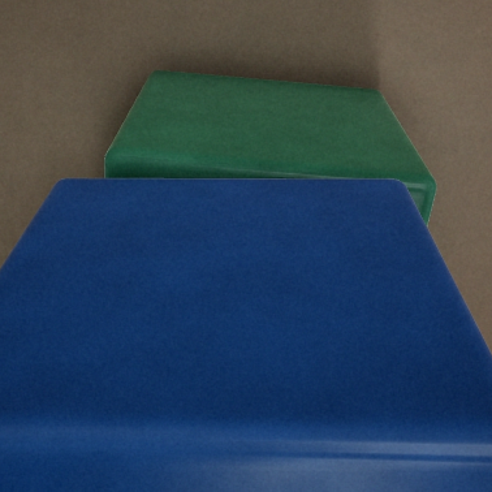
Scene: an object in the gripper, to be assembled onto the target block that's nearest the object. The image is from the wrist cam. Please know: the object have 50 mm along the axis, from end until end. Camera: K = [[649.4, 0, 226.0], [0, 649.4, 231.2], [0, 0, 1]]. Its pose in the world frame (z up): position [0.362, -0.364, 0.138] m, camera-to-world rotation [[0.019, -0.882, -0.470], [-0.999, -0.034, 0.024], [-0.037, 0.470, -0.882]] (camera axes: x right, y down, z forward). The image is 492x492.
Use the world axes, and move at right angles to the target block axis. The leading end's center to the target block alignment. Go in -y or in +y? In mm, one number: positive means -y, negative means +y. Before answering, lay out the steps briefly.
Move right ≈ 4.0 mm, along [0.01, -1.00, 0.00]
Move away from the camera ≈ -0.1 mm, along [-1.00, -0.01, 0.00]
y: 4.0 × -1.0 + -0.1 × -0.01 = -4.0 mm
=> 4.0
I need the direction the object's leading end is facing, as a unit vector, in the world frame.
[0.01, 0.00, -1.00]
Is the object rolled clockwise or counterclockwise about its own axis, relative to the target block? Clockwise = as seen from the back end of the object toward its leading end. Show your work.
Across its leading end, its midline runs from [76, 316] to [387, 319]
Matched to the target block, that would run from [75, 304] to [385, 330]
So it's rolled about 5° counterclockwise
=> Counterclockwise
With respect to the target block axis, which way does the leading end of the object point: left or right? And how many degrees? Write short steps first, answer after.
Leading end at [230, 317]
30 mm back along its center line: [223, 466]
If it were straight, that would be at [222, 465]
The difference has a component of 0.9 px right
At about 8.43 px/mm, that's 0.9 / 8.43 = 0.1 mm
Its back end leans asin(0.1 / 30) = 0° that way
=> 0°
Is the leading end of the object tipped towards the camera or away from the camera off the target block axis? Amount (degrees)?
0°
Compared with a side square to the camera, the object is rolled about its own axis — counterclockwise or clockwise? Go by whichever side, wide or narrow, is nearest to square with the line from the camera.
Counterclockwise
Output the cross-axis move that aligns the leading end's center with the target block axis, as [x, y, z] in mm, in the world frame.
[0.1, -4.0, 0.0]
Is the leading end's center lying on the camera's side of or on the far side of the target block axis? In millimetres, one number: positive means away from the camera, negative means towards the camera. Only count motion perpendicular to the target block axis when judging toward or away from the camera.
0.1
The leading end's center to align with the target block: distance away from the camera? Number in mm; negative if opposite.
-0.1
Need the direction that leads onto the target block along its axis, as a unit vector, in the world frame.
[0.00, 0.00, -1.00]
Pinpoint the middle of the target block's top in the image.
[255, 307]
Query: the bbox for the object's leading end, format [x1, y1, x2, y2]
[55, 173, 405, 433]
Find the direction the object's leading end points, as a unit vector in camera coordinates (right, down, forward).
[0.03, -0.47, 0.88]
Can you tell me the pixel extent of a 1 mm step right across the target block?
6.1
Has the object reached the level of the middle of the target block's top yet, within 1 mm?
No
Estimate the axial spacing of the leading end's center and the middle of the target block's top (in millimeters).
2.8 mm
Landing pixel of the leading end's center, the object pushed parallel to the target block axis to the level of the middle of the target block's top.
[231, 307]
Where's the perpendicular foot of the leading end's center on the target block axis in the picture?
[255, 317]
